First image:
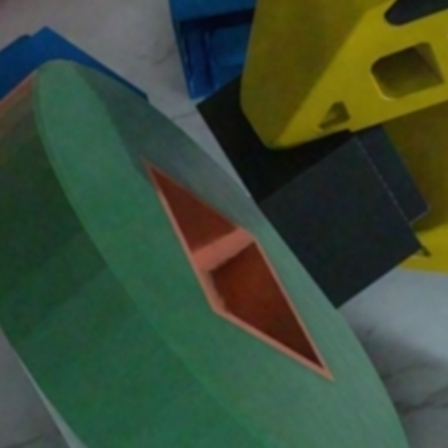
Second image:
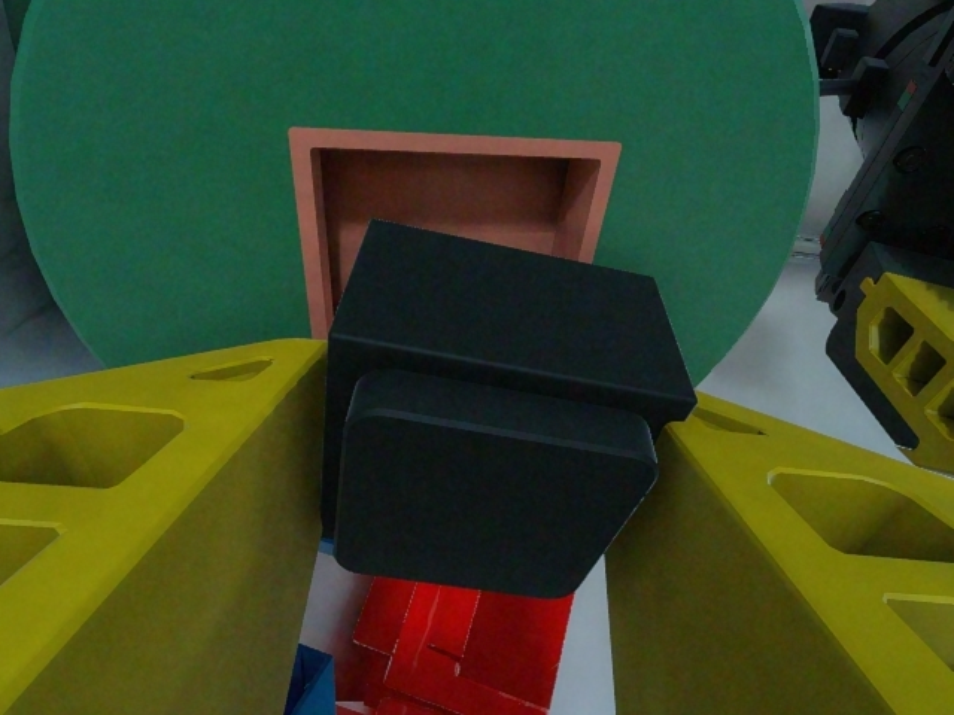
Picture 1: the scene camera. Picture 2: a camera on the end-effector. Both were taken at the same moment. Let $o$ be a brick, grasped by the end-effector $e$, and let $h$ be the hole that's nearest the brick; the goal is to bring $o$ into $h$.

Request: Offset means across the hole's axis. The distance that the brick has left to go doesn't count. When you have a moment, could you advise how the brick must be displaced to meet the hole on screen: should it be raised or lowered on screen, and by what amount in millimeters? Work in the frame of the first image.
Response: Lowered, 5.3 mm

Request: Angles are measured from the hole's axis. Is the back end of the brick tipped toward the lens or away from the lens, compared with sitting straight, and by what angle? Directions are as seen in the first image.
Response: Away from the lens, 9°

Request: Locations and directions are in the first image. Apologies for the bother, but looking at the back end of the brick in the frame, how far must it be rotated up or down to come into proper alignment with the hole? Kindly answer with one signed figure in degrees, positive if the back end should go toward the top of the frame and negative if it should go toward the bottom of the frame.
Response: +5°
